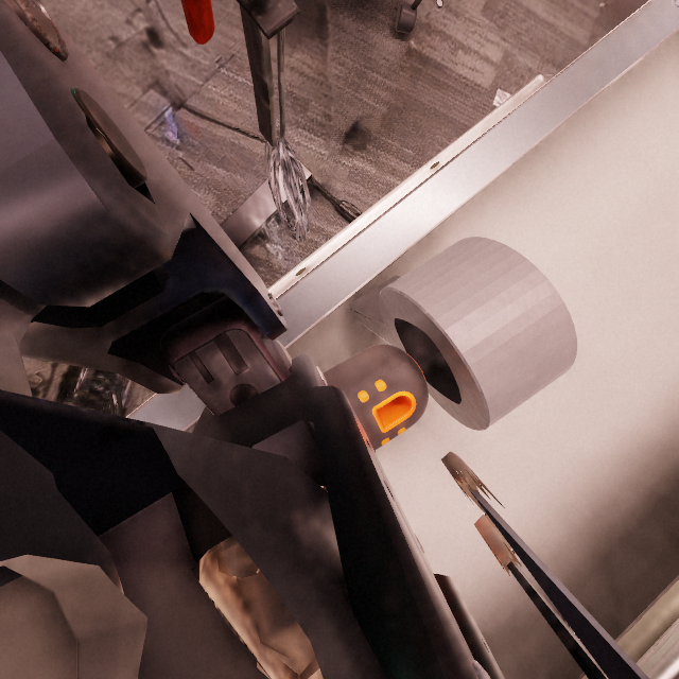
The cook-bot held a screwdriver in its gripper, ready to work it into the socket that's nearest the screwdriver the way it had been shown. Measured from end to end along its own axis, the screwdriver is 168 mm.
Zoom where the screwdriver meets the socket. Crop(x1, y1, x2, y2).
crop(310, 280, 490, 460)
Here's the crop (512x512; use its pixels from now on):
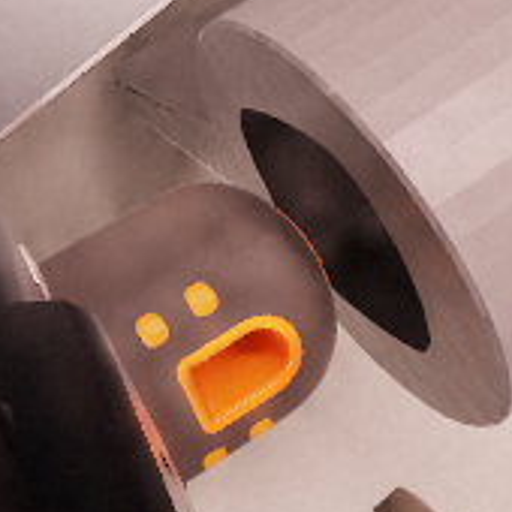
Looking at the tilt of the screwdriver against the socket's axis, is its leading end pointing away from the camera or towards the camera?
Away
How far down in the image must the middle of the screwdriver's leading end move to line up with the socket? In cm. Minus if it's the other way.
-0.07
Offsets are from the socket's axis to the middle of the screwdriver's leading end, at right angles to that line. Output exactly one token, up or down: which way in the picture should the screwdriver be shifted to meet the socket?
up
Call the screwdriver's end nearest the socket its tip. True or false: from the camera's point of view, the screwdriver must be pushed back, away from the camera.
False
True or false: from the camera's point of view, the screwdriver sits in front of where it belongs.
False
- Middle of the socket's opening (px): (328, 225)
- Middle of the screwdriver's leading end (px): (301, 249)
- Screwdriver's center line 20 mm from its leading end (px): (174, 330)
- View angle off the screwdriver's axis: 69 degrees
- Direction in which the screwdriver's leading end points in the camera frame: [0.85, -0.49, 0.21]
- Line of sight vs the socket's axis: 74 degrees
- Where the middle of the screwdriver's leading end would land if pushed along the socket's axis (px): (325, 233)
